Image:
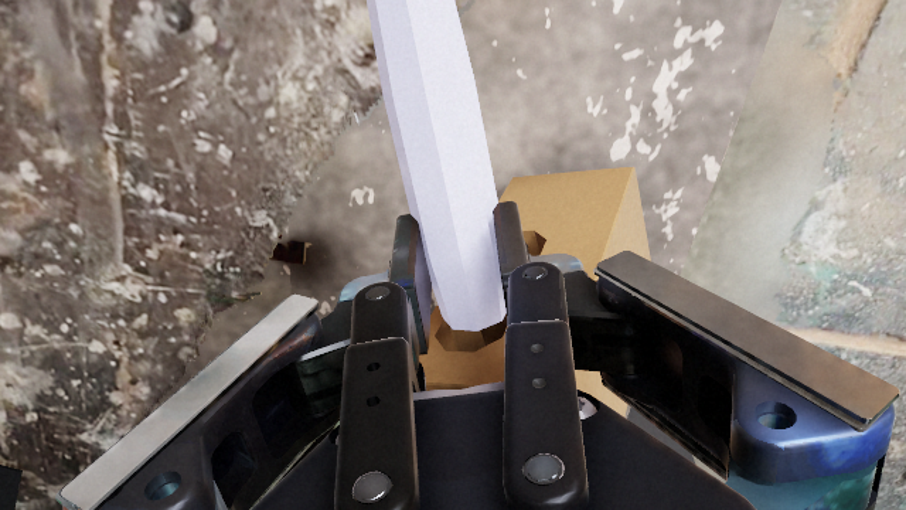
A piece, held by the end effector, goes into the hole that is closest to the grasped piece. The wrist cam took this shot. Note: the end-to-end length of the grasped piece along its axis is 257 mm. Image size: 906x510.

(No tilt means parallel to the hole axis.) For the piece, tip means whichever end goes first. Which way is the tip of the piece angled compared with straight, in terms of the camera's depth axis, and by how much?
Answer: Toward the camera, 2.1°
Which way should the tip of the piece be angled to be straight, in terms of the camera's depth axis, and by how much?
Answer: Away from the camera, 2.1°
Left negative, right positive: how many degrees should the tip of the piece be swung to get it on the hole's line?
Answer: 5.8°
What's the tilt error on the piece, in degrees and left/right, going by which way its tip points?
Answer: 5.8° left
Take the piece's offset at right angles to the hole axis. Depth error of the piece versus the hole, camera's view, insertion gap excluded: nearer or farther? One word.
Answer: nearer
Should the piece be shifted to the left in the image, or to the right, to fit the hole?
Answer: It should be shifted to the left.
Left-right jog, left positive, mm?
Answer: 2.5 mm
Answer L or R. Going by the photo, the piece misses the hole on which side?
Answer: R
